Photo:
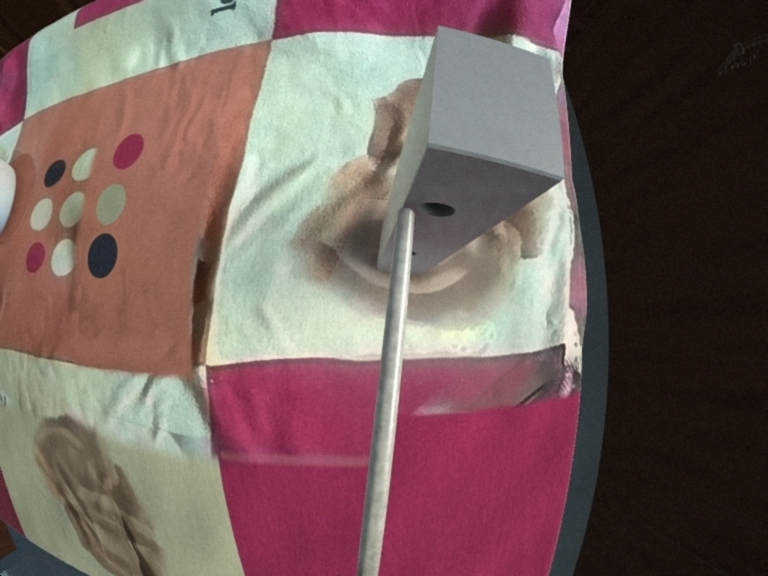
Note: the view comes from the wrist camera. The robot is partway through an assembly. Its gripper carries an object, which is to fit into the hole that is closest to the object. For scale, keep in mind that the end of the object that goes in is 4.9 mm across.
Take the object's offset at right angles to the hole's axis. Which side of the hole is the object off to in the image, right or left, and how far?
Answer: Left, 8.0 mm

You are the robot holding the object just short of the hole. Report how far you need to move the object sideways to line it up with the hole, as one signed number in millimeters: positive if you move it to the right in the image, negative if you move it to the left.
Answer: +8.0 mm

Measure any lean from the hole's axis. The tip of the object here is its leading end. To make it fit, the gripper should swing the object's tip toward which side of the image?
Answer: Right

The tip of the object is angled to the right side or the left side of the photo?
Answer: It is angled to the left side.

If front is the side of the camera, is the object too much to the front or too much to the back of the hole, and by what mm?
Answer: Too much to the front, 2.9 mm.
